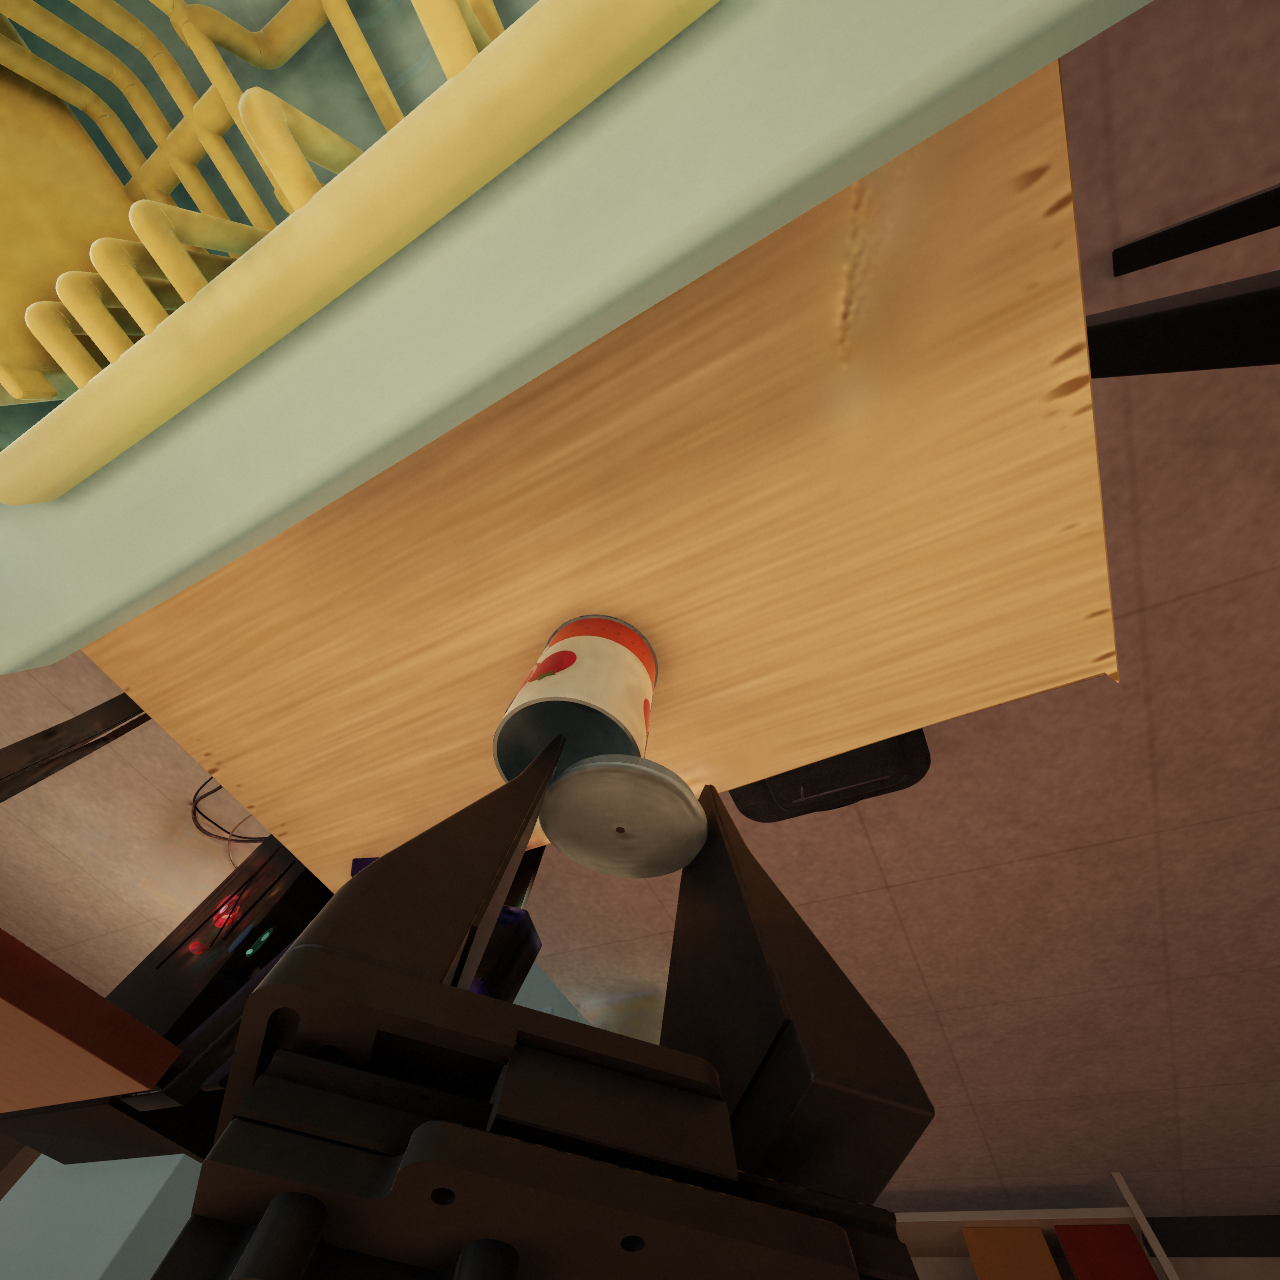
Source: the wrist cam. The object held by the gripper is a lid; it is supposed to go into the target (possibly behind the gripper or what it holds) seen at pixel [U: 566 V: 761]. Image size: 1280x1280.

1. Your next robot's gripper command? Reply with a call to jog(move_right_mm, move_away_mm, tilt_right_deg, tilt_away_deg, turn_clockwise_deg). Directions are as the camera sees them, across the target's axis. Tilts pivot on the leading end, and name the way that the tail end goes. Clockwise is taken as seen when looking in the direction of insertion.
jog(-19.5, -3.9, 0, -6, 0)
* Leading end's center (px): [625, 806]
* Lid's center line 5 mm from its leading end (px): [622, 821]
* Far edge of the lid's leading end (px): [611, 849]
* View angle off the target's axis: 43 degrees
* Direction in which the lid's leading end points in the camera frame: [0.12, -0.52, 0.84]
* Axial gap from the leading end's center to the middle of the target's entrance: 7.7 mm
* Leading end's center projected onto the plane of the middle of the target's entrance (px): [628, 787]
